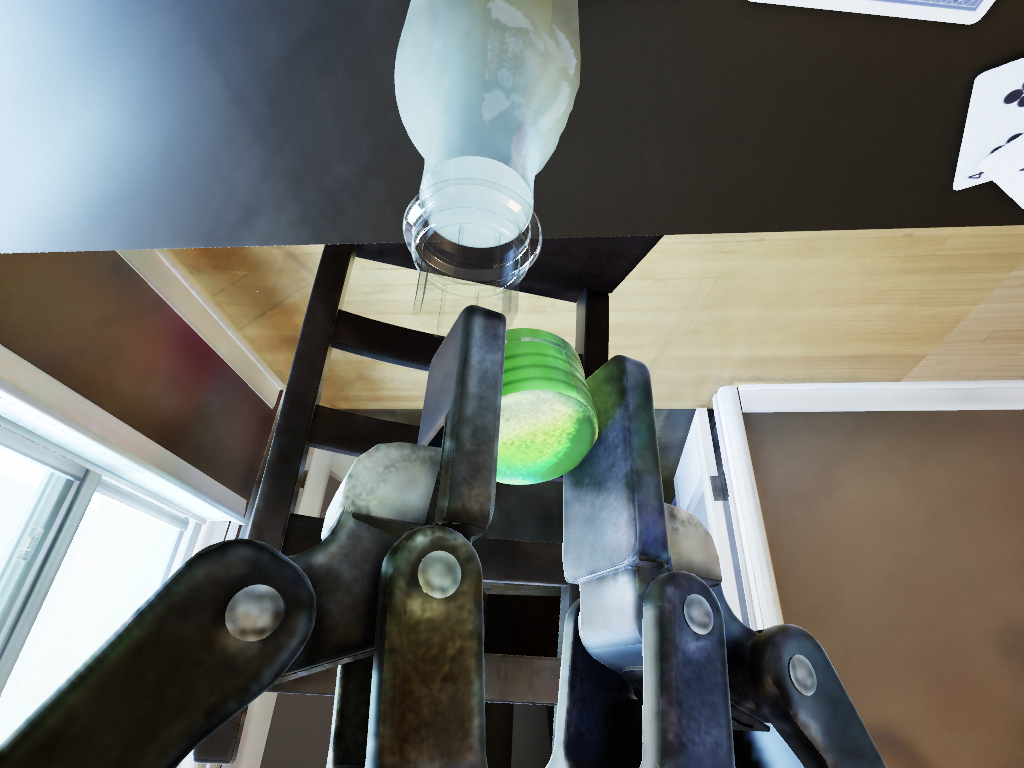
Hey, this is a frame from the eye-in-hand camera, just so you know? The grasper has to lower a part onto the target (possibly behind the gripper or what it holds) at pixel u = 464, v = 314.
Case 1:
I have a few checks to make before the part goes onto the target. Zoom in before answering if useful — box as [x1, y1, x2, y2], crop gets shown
[340, 200, 680, 540]
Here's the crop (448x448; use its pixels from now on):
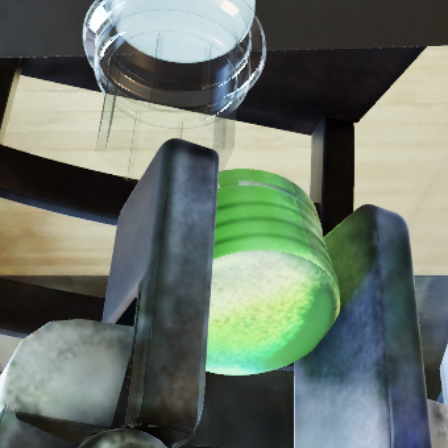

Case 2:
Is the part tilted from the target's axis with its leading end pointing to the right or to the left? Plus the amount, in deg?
7.2° left

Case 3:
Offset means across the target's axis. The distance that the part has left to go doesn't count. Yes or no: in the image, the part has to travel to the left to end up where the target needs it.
Yes

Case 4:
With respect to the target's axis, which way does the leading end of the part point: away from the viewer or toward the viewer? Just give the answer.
away

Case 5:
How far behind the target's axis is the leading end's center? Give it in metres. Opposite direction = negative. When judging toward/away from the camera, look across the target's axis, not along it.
0.009

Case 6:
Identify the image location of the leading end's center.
[234, 235]

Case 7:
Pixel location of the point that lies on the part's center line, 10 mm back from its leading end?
[243, 281]

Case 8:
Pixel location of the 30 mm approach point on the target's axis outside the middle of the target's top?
[143, 342]

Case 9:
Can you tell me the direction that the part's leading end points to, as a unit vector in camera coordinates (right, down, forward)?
[-0.11, -0.67, 0.74]

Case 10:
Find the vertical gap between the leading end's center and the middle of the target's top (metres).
0.008

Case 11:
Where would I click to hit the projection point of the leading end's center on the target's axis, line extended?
[159, 194]

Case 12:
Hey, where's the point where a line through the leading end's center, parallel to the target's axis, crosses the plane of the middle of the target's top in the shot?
[236, 193]

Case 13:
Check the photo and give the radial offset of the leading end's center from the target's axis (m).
0.015
